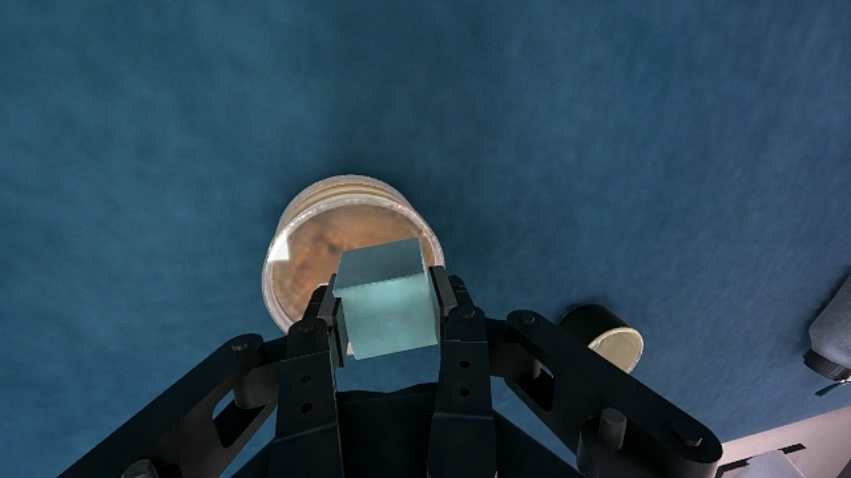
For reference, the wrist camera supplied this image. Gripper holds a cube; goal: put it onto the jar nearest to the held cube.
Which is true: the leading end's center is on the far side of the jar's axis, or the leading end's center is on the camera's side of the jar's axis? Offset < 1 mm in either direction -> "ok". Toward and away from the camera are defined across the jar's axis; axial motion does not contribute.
Camera's side
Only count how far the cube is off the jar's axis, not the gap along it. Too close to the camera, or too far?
Too close.
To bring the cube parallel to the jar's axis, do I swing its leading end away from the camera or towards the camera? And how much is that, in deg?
2 degrees away
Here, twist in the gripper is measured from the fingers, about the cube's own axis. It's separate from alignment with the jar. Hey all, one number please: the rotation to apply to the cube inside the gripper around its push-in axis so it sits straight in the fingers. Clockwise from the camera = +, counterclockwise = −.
8°
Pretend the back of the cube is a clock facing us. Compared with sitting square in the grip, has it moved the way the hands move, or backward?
It has moved backward, 8°.
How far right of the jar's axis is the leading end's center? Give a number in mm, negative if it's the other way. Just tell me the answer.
14
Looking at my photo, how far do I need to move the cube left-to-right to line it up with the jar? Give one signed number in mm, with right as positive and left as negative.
-14 mm
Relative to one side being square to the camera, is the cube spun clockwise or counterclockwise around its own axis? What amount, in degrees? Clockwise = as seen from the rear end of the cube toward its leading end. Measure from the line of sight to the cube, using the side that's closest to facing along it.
12 degrees counterclockwise
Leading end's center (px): [388, 276]
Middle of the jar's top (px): [359, 284]
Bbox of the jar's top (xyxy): [262, 197, 445, 356]
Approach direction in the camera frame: [-0.26, -0.39, 0.88]
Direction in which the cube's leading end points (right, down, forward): [-0.10, -0.45, 0.89]
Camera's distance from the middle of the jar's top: 17.7 cm
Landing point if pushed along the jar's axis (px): [385, 268]
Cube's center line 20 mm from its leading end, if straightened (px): [396, 299]
